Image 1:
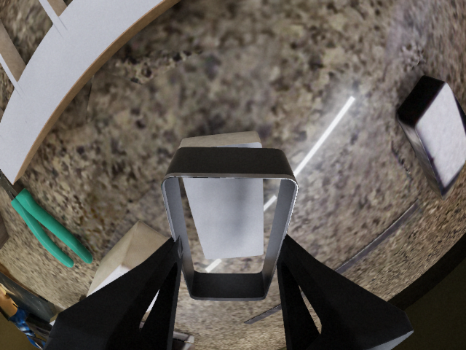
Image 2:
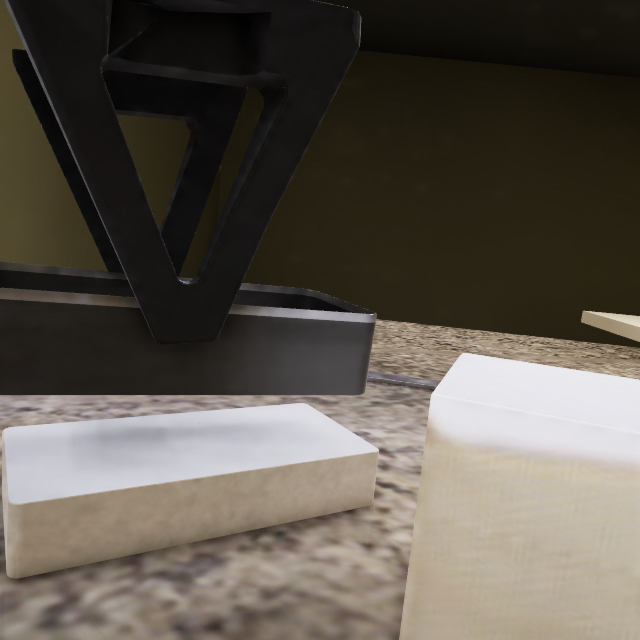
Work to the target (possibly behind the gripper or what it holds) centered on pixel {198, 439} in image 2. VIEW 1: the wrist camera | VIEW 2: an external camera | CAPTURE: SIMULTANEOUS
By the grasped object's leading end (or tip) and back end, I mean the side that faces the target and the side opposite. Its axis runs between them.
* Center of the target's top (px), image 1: (227, 213)
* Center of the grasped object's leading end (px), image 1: (228, 228)
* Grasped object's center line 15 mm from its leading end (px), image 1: (228, 248)
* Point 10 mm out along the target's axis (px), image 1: (227, 224)
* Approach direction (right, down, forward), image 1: [-0.02, -0.53, 0.85]
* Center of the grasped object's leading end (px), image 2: (173, 367)
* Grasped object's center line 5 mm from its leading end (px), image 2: (174, 350)
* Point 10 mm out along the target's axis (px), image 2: (200, 407)
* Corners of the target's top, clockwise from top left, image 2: (1, 426), (306, 402), (384, 451), (5, 506)
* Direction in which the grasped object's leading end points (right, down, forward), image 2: [-0.13, 0.98, 0.15]
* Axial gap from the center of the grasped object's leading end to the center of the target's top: 22.4 mm
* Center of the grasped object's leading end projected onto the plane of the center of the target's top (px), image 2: (168, 440)
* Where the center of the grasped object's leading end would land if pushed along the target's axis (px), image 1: (228, 203)
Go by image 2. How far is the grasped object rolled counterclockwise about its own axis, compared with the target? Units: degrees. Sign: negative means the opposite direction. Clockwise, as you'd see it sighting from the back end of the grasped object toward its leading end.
-7
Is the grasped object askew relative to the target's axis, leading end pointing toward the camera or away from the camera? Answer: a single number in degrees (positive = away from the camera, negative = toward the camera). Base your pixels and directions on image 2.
1
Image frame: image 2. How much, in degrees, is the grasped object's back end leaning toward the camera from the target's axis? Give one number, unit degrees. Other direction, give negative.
1
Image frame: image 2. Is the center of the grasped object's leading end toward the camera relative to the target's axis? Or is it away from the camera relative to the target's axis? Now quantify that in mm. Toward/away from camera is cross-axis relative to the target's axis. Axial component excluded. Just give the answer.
1.3 mm toward
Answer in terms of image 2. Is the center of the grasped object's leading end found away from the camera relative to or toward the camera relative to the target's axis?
Toward
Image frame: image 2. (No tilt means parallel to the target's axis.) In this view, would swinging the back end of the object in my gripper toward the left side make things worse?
No
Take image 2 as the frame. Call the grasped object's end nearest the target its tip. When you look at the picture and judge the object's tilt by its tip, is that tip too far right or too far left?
The tip is too far left.
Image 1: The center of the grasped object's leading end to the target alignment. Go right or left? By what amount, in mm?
0.6 mm left
